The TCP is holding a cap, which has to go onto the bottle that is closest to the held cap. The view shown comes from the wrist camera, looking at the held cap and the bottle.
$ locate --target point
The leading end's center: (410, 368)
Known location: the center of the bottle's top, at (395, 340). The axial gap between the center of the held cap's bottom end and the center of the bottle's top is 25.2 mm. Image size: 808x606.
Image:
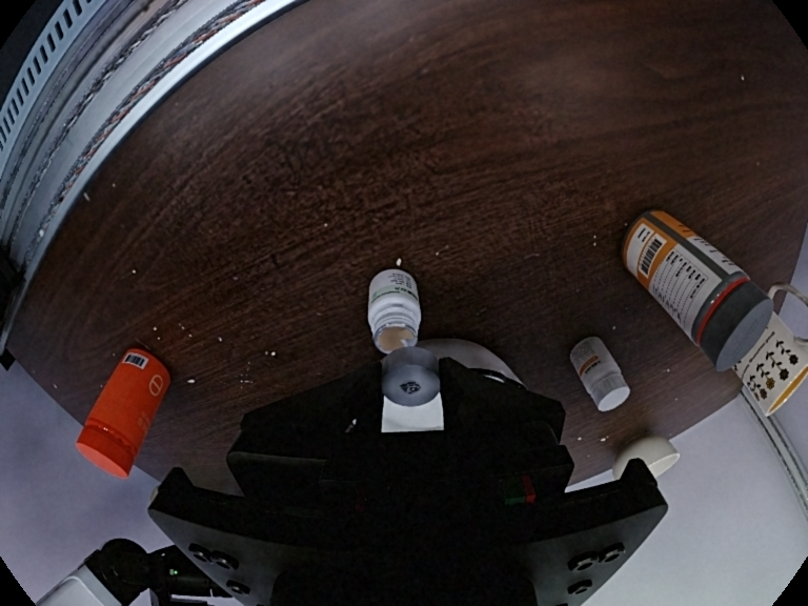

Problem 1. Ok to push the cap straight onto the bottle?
No. Swing the cap's rear end 4 degrees right and 7 degrees away from the camera, pivoting on its leading end. Shift the cap 6.2 mm left and 5.4 mm away from the camera. Then guide it straight on.

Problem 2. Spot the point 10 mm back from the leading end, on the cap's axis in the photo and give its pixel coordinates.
(410, 384)

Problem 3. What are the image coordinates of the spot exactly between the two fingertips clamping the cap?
(410, 373)

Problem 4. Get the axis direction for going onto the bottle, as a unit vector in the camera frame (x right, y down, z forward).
[-0.05, -0.59, 0.80]

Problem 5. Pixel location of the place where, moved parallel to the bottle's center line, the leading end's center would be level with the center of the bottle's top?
(407, 331)

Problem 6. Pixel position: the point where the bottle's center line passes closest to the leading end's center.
(397, 377)
